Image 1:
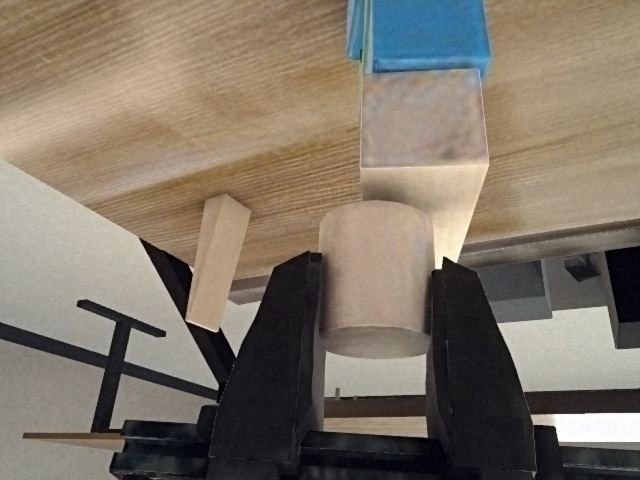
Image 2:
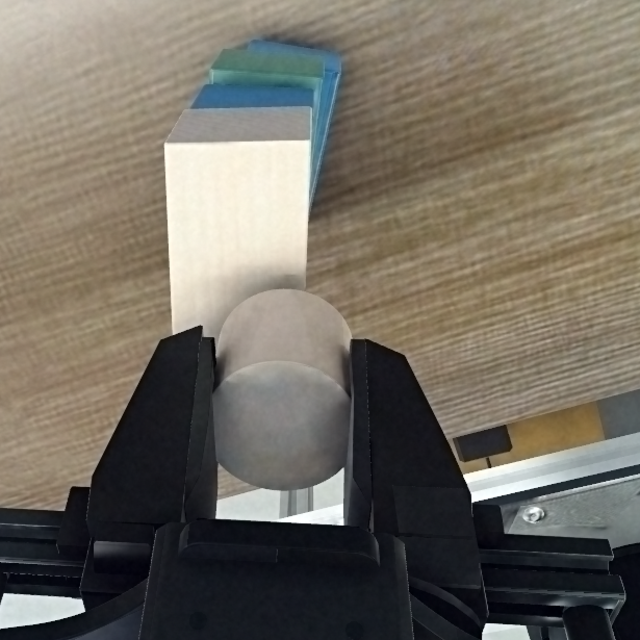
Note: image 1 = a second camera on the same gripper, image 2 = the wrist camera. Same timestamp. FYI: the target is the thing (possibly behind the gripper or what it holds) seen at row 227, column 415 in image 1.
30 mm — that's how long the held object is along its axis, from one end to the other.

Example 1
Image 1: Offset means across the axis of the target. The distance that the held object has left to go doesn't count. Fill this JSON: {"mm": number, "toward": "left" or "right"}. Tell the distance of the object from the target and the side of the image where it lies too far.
{"mm": 10.4, "toward": "left"}
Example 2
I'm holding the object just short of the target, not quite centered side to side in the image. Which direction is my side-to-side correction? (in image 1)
Rightward.
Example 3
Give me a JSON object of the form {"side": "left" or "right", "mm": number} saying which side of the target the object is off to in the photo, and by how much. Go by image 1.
{"side": "left", "mm": 10.4}
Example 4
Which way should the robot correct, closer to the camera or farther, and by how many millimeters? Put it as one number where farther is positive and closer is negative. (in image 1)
+13.1 mm
